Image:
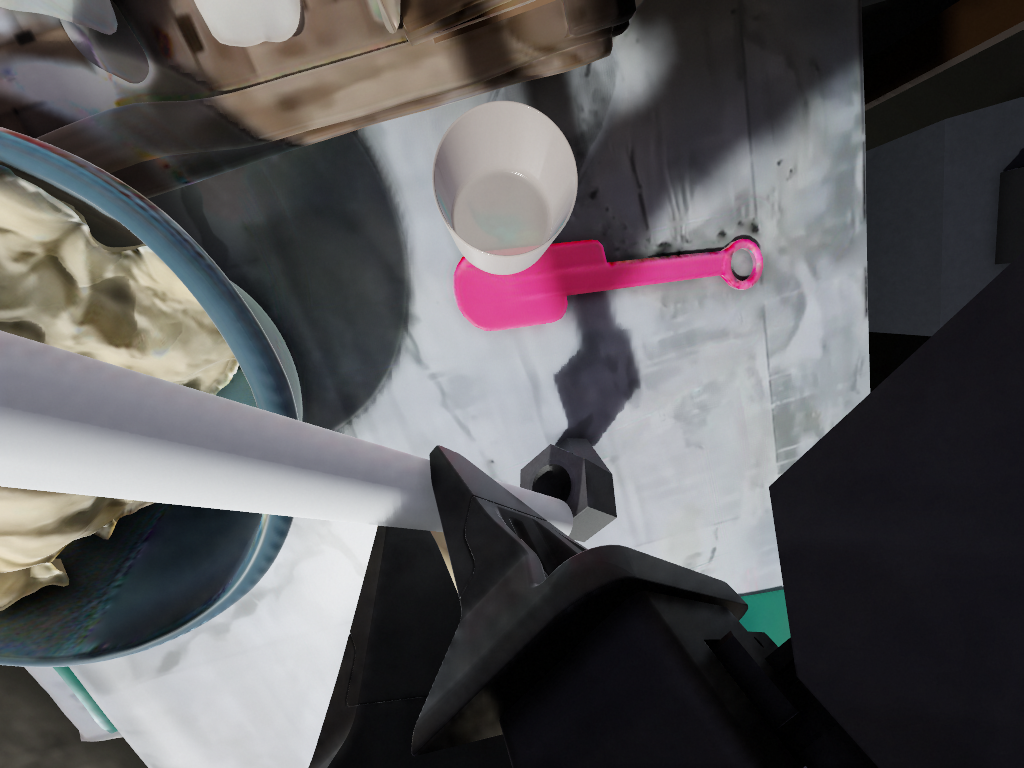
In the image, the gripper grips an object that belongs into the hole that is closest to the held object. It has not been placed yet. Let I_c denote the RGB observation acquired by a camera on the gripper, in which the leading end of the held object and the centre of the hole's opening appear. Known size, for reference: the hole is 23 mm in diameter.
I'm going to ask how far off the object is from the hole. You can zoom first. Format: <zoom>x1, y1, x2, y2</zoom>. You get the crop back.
<zoom>400, 420, 640, 660</zoom>
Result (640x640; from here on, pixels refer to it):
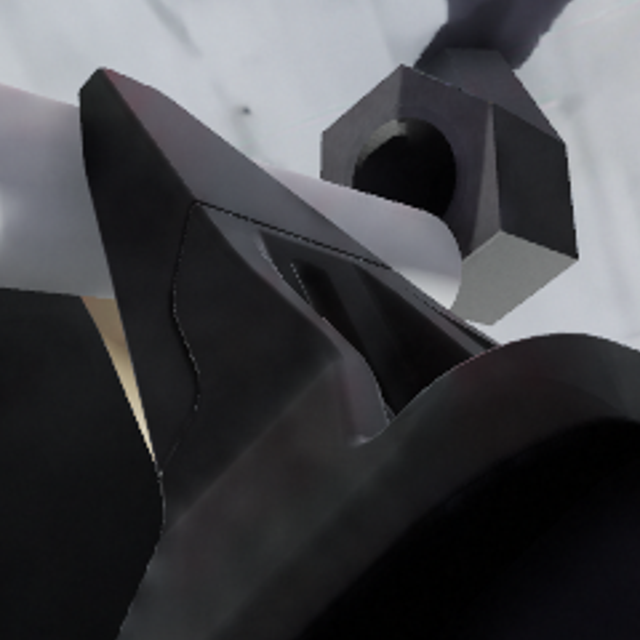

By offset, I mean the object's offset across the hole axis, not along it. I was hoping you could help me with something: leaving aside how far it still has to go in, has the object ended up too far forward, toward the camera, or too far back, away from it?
forward

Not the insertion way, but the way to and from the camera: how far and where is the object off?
9.0 mm too close to the camera

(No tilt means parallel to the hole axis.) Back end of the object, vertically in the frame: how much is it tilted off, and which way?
2°, down

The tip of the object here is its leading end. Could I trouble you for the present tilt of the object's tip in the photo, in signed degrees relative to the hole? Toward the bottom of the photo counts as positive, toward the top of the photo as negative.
-2°

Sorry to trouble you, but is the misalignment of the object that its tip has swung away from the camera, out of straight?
Yes

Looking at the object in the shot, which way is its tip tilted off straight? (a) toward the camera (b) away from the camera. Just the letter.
b

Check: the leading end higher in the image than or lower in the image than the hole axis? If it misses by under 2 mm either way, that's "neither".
Lower

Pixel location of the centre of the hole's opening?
(402, 177)

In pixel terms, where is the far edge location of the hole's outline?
(355, 163)

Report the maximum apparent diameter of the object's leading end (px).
121 px

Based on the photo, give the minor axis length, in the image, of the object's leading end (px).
99 px

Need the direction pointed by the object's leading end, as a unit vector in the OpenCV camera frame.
[0.58, 0.39, 0.72]

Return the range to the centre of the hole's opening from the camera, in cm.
18.4 cm

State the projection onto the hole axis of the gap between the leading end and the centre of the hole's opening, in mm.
3.2 mm

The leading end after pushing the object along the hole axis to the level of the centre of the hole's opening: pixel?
(420, 270)

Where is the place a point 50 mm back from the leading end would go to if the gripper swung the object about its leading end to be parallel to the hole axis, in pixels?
(227, 217)

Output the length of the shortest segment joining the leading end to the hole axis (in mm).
17.2 mm
